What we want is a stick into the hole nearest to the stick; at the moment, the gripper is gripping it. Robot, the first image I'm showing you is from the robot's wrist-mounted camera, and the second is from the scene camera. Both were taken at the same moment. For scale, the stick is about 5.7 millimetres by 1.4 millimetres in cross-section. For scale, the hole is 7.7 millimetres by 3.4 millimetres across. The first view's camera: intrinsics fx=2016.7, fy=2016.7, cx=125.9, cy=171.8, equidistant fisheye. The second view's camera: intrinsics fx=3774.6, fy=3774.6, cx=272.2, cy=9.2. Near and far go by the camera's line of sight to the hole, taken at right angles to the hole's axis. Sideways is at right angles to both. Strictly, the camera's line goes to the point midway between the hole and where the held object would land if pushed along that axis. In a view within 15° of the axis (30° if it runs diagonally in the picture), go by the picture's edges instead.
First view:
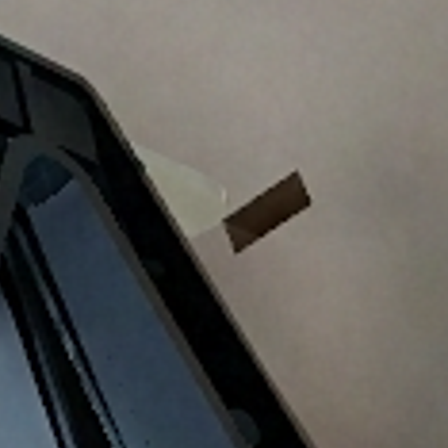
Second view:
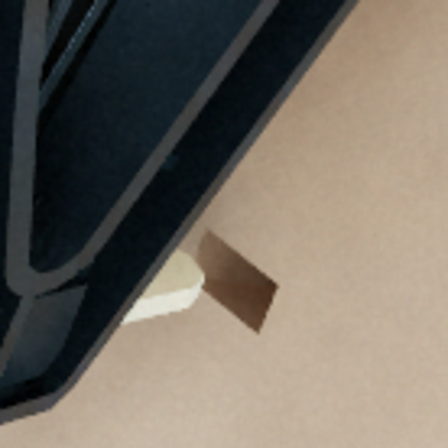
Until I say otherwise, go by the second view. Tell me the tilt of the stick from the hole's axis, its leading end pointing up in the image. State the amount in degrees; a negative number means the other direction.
14

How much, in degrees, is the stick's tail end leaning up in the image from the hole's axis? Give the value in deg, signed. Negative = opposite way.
-14

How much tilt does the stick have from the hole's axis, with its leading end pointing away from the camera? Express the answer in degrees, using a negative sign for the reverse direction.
5

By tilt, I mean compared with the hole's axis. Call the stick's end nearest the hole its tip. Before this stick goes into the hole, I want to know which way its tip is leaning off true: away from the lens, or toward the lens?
Away from the lens

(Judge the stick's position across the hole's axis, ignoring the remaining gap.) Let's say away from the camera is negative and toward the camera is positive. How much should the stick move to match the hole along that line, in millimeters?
-2.0 mm

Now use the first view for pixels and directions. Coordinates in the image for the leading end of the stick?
(216, 217)

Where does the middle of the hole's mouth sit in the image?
(266, 212)

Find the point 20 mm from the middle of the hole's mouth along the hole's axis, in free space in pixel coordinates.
(115, 138)

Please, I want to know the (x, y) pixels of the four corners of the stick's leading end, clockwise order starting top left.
(194, 226), (236, 193), (239, 208), (197, 241)

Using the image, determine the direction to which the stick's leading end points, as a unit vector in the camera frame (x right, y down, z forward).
[0.75, 0.33, 0.57]

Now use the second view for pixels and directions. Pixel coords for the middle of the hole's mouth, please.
(232, 280)

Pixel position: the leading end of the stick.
(187, 266)

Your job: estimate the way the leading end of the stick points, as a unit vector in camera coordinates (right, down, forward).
[0.67, -0.11, 0.73]

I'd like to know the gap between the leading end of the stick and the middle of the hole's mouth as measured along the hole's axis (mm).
5.6 mm

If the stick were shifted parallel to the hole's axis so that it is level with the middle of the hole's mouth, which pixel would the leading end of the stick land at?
(255, 274)

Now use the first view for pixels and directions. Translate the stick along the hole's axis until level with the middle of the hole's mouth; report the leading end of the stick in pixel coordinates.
(256, 236)
